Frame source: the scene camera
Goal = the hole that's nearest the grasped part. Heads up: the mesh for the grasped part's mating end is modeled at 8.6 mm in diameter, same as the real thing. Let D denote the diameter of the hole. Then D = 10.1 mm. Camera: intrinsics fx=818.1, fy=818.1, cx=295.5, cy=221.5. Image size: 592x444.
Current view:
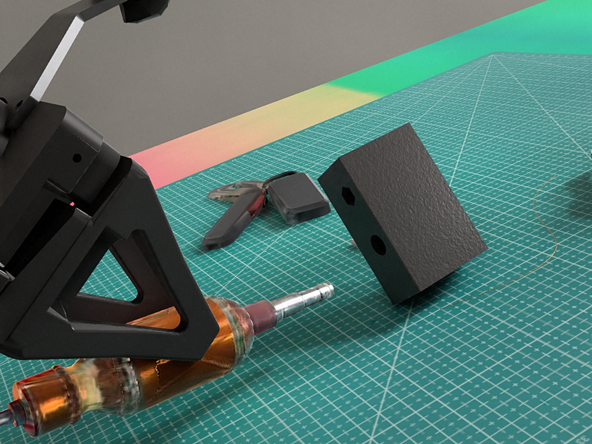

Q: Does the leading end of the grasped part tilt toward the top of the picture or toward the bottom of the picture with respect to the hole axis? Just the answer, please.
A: Down
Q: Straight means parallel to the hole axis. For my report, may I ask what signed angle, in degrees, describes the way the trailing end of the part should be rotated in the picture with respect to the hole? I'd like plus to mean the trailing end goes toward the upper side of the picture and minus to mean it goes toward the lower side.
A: -7°
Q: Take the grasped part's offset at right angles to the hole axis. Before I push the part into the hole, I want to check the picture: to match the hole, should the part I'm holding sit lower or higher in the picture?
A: higher
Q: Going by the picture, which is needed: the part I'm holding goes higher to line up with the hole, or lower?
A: higher
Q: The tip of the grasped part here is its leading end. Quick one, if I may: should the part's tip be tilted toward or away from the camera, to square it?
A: Toward
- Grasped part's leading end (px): x=330, y=289
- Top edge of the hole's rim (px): x=372, y=235
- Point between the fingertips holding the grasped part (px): x=187, y=330
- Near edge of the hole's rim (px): x=383, y=242
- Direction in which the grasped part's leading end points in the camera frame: [0.79, -0.26, 0.56]
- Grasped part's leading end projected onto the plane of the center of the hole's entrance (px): x=383, y=257
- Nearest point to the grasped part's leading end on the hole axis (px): x=324, y=276
